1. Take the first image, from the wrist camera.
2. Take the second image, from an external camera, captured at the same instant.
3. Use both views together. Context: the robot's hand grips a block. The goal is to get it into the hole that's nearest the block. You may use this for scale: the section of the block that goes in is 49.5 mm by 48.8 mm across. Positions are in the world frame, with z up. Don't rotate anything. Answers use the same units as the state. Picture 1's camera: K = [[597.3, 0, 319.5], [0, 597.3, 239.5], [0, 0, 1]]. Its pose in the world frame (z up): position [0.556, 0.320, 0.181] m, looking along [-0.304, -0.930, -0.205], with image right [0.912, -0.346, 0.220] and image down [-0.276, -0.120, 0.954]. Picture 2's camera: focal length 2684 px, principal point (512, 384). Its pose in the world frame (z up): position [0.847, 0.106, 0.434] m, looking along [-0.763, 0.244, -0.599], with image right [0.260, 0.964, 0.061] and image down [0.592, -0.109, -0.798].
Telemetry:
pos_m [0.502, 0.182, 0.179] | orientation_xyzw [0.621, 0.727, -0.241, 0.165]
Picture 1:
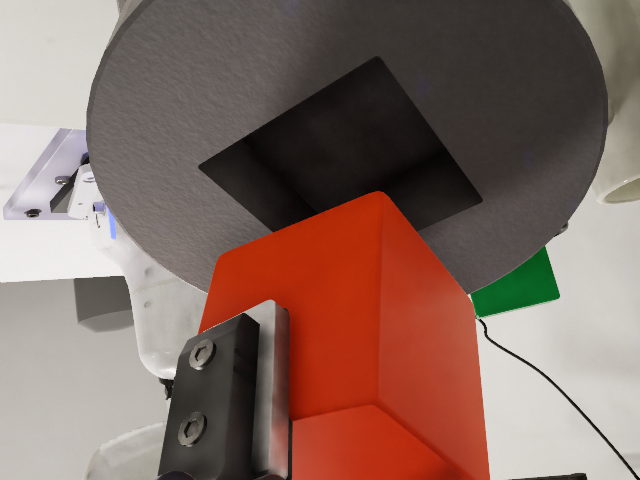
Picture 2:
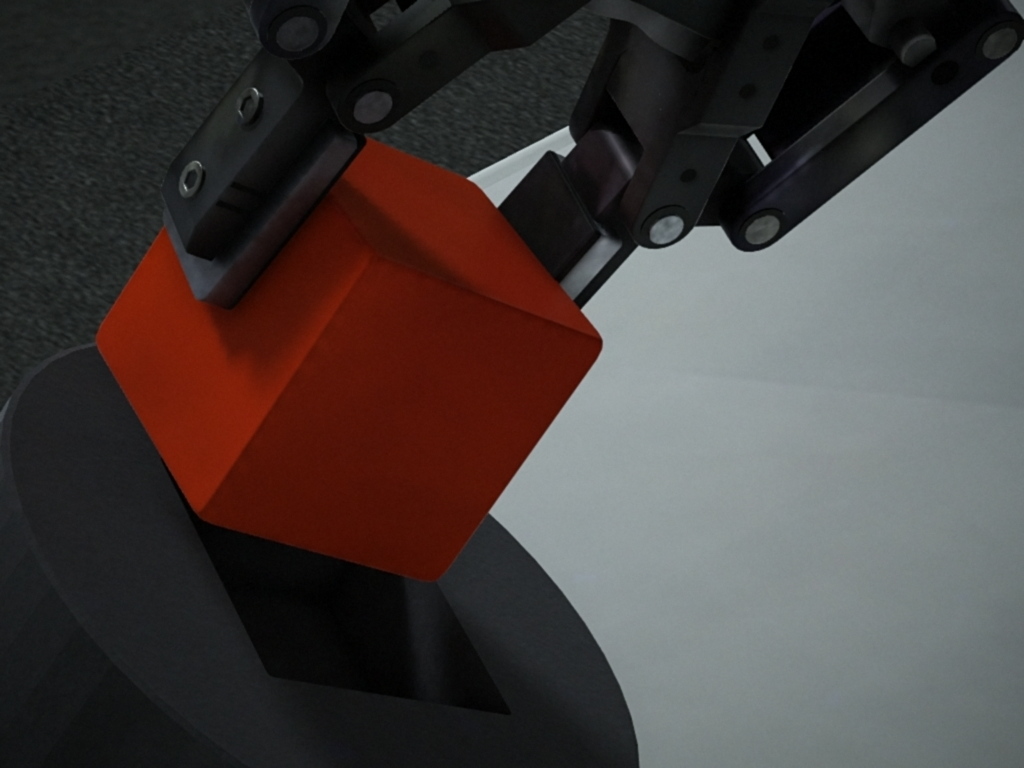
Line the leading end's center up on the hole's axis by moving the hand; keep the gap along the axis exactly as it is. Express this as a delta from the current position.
[0.008, 0.017, -0.011]
